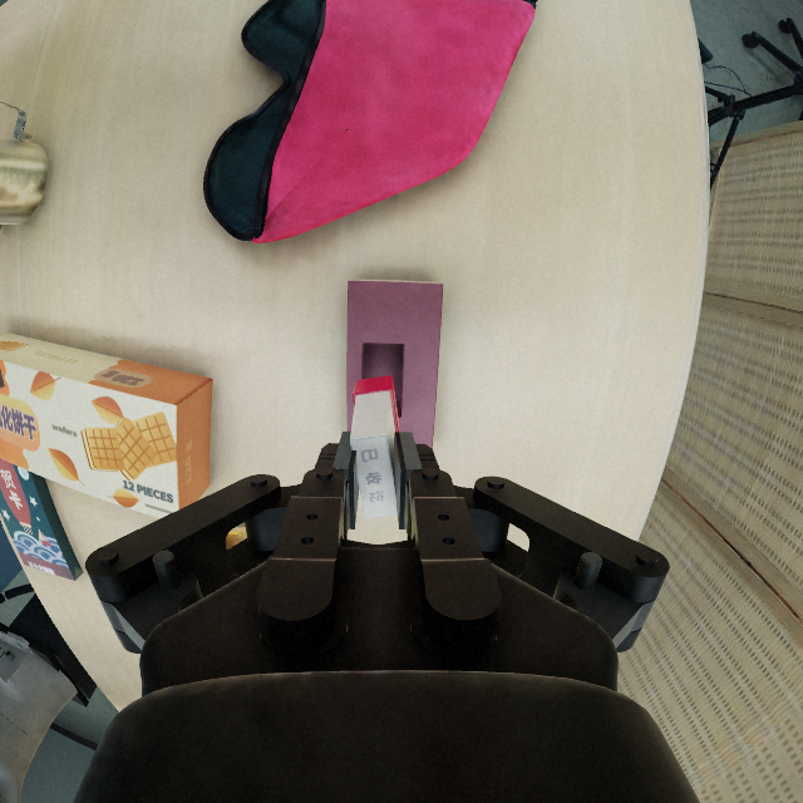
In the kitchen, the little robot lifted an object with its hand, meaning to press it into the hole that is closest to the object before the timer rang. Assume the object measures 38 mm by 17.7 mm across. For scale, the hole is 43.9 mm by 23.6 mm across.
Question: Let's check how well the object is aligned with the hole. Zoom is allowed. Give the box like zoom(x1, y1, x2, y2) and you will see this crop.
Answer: zoom(280, 320, 540, 580)
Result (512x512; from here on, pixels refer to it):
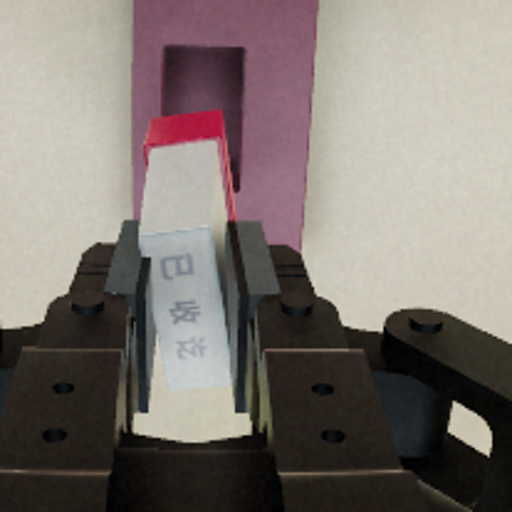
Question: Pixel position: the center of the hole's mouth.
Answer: (202, 120)
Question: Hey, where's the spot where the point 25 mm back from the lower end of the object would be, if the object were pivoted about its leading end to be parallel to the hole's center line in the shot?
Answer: (194, 226)
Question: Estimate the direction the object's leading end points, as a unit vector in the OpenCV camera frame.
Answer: [-0.03, -0.32, 0.95]
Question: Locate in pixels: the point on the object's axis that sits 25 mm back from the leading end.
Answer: (194, 225)
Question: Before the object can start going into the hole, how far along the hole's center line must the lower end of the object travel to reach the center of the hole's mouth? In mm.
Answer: Can't tell exactly at this size: probably 16 to 40 mm. A closer look would help.
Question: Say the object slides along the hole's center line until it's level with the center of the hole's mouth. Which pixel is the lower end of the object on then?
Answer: (199, 144)
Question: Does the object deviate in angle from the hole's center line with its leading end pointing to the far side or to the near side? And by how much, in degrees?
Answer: 1° to the far side
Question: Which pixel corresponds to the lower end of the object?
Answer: (197, 185)
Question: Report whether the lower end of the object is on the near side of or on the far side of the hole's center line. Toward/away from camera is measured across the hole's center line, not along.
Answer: Far side
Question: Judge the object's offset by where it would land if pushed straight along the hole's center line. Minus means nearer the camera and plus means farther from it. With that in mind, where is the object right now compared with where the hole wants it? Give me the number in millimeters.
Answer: +7 mm
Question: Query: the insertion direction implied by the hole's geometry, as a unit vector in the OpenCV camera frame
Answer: [-0.03, -0.33, 0.94]
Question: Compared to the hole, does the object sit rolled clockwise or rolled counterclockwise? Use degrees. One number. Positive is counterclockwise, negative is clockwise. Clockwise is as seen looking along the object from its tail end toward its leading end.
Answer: 9
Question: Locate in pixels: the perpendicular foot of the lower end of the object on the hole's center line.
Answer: (200, 158)
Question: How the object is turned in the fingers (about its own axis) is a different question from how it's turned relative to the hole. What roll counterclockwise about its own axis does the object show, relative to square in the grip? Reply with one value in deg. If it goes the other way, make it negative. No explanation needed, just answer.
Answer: 9
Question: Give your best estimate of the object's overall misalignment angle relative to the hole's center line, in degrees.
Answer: 1
